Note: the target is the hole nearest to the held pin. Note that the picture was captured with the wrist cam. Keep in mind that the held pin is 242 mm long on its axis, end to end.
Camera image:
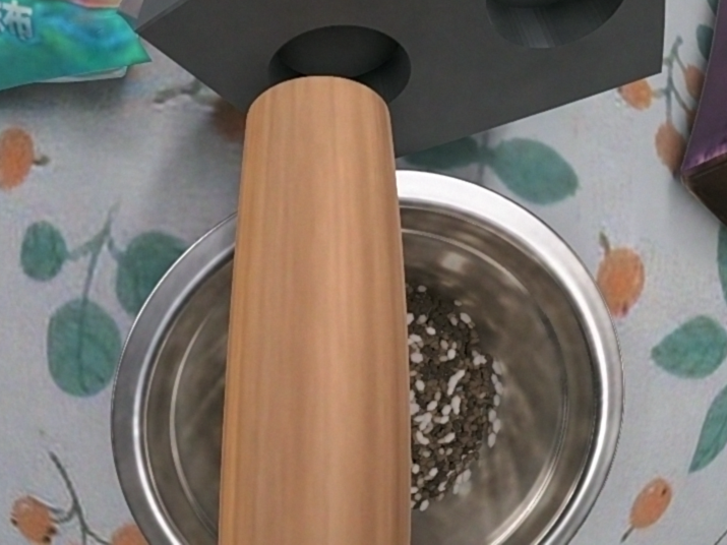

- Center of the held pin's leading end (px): (318, 118)
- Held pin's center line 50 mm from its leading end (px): (319, 406)
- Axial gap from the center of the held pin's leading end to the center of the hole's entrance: 9 mm
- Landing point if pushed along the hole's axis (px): (317, 81)
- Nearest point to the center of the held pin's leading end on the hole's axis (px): (342, 114)

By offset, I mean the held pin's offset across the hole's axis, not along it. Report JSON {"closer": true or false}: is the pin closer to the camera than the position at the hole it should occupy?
{"closer": false}

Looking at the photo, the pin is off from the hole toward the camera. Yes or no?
No

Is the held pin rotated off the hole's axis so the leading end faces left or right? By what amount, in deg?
Right, 1°

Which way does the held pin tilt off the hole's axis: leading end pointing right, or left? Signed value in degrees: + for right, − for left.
1
